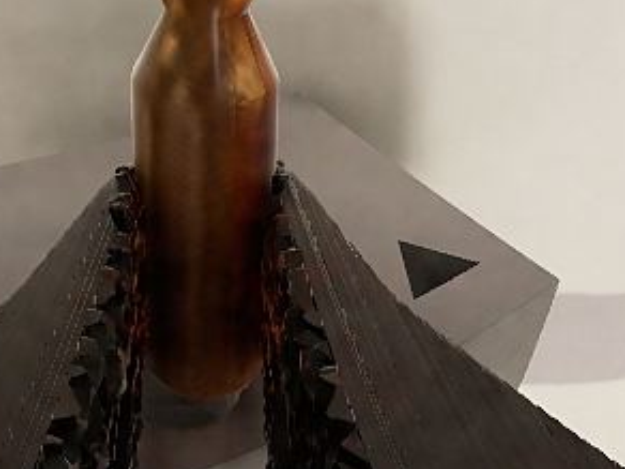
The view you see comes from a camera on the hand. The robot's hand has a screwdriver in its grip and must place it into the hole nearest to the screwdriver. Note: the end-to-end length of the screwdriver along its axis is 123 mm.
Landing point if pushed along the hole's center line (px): (203, 380)
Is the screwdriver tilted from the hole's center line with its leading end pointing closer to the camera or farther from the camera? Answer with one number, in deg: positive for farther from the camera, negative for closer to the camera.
-6
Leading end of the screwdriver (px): (203, 365)
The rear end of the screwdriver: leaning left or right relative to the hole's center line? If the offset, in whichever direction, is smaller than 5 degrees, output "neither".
neither
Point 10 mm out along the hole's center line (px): (175, 335)
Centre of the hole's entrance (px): (176, 379)
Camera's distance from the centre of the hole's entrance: 11.5 cm
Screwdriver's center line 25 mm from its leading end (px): (205, 224)
